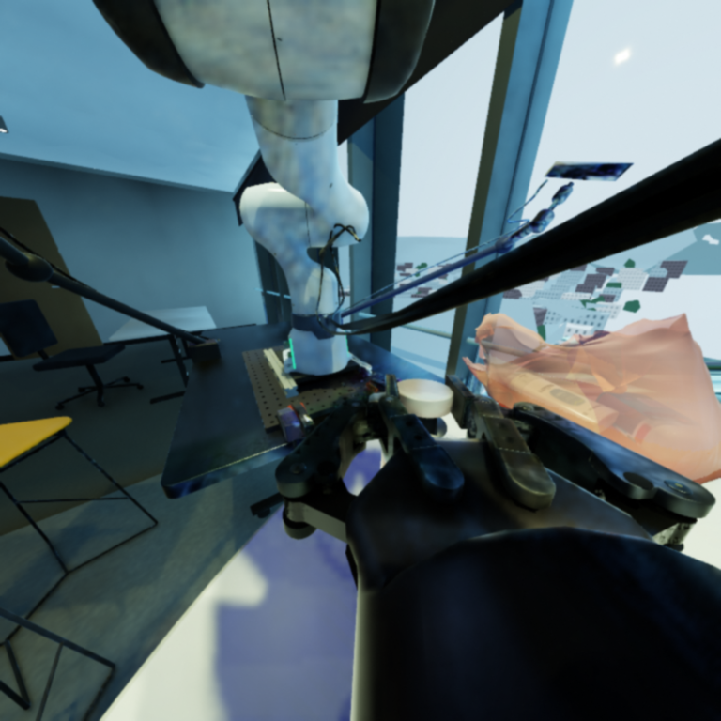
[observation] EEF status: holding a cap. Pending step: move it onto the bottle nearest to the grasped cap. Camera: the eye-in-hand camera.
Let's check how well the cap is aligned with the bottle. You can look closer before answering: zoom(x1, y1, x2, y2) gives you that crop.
zoom(360, 360, 460, 460)
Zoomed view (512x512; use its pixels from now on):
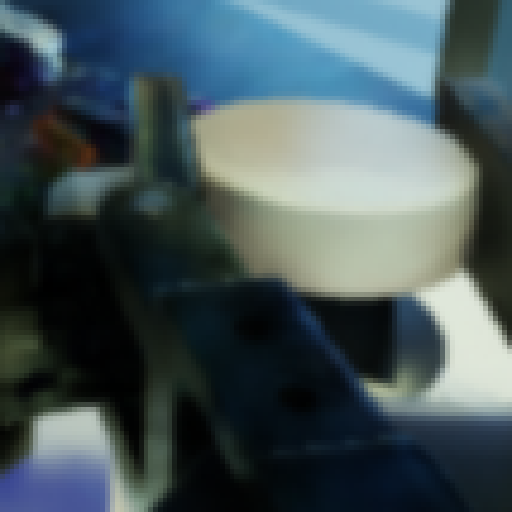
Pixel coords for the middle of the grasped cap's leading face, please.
(316, 227)
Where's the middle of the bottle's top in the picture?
(318, 322)
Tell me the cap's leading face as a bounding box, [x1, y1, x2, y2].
[173, 170, 470, 300]
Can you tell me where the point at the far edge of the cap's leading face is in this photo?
(326, 173)
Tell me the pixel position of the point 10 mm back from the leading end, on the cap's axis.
(322, 160)
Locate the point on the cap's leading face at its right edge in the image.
(471, 249)
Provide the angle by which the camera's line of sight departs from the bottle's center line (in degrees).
53.4
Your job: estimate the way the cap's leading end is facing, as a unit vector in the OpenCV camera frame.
[0.00, 0.97, 0.25]
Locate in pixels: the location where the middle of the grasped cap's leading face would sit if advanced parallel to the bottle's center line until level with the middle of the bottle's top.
(304, 318)
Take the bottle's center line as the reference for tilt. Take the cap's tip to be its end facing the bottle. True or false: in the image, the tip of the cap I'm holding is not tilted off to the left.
True
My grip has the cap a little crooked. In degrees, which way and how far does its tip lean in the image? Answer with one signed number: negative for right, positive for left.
-3.0°
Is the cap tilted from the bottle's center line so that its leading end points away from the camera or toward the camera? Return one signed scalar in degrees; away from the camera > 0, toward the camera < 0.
-7.3
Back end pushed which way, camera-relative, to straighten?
Toward the camera.
